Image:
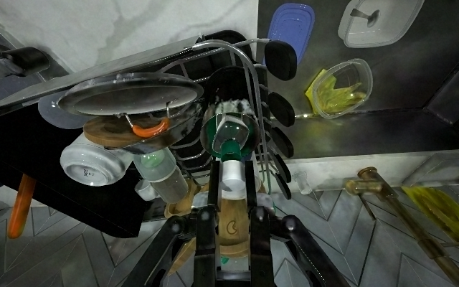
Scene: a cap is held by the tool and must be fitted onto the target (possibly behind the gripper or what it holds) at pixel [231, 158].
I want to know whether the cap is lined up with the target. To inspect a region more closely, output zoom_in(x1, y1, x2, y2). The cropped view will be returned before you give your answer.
zoom_in(170, 120, 270, 220)
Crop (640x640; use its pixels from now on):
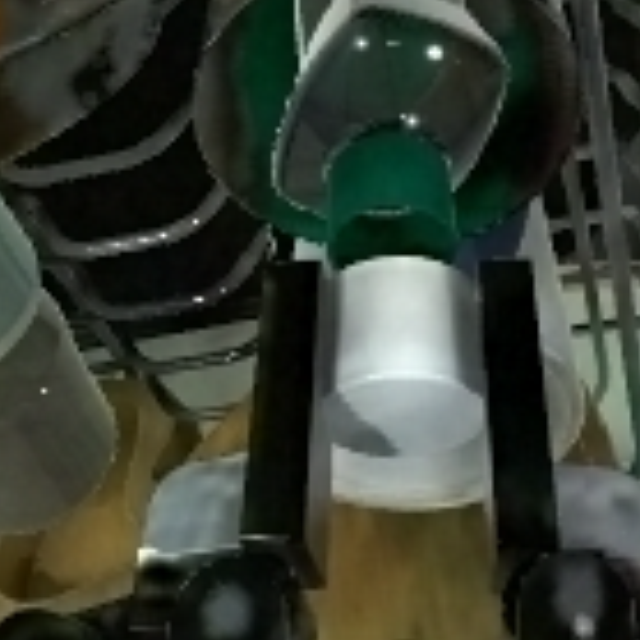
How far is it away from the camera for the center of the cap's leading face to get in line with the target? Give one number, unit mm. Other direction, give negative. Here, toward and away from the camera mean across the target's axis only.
3
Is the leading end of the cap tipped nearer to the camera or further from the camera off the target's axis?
nearer
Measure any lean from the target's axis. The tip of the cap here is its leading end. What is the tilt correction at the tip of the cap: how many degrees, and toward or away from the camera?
6° away from the camera
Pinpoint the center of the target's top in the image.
(392, 249)
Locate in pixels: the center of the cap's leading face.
(398, 304)
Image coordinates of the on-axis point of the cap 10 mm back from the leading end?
(400, 366)
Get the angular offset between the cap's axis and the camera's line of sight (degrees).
56°
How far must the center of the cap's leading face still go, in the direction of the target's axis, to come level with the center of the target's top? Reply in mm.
13 mm
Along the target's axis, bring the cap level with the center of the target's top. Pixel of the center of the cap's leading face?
(394, 237)
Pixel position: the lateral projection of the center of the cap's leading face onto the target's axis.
(395, 316)
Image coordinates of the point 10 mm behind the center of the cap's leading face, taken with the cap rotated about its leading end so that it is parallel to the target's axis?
(401, 361)
